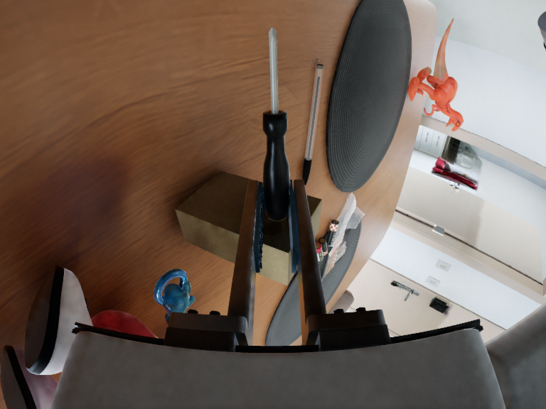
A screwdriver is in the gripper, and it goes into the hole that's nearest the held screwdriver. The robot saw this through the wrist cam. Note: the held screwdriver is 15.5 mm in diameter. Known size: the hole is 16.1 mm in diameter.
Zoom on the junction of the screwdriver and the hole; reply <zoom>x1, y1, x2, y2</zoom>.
<zoom>190, 130, 340, 280</zoom>
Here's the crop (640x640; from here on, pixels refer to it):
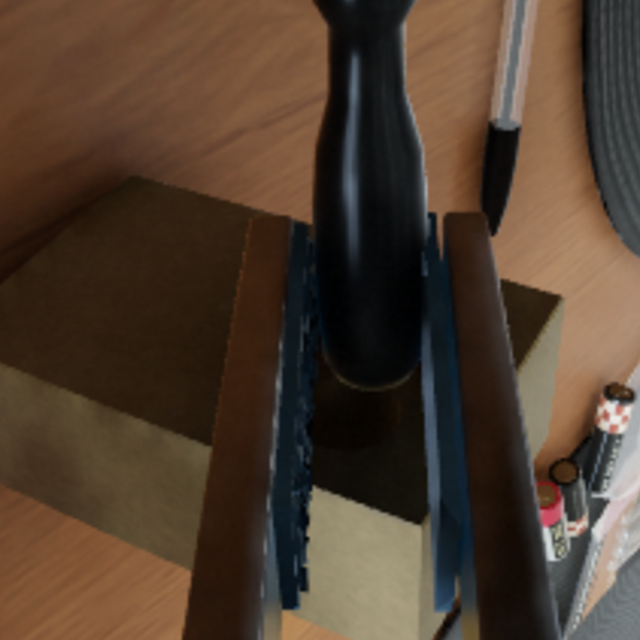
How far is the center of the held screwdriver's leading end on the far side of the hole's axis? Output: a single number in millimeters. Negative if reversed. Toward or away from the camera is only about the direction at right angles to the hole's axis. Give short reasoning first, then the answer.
Leading end at (373, 370), hole at (346, 411)
Gap along the axis ≈ 6.0 mm
Pushed straight in, it lands at (374, 400)
Its miss has a component of 10.1 px further from the camera
Scale that way ≈ 4.63 px/mm
Offset = 10.1 / 4.63 = 2.2 mm
So: 2.2
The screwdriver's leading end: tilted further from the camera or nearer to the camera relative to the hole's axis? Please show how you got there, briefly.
If it were straight, the screwdriver would be seen about 48° from end-on
It's seen about 51° from end-on
Its back end leans 51 - 48 = 3° further from the camera, so its leading end points nearer to the camera
So: nearer
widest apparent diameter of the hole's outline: 109 px
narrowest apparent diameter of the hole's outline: 75 px
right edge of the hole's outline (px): (401, 410)
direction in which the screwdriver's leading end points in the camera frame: [0.03, 0.81, 0.59]
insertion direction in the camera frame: [0.02, 0.78, 0.63]
